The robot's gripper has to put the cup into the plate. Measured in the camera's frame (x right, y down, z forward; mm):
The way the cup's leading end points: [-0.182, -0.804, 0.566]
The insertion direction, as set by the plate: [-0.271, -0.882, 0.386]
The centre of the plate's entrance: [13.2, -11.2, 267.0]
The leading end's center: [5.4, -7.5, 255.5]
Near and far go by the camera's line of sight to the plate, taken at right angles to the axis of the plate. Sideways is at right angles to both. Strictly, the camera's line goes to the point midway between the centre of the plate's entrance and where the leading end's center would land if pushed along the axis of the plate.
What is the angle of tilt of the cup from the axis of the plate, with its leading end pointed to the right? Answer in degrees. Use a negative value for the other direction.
3

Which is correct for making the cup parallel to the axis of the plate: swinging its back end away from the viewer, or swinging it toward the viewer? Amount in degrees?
Away, 12 degrees

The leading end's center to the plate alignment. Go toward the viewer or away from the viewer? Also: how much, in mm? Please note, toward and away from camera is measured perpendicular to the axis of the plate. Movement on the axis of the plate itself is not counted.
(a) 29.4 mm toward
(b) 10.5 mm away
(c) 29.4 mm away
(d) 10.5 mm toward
b

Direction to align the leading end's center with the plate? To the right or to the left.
Right
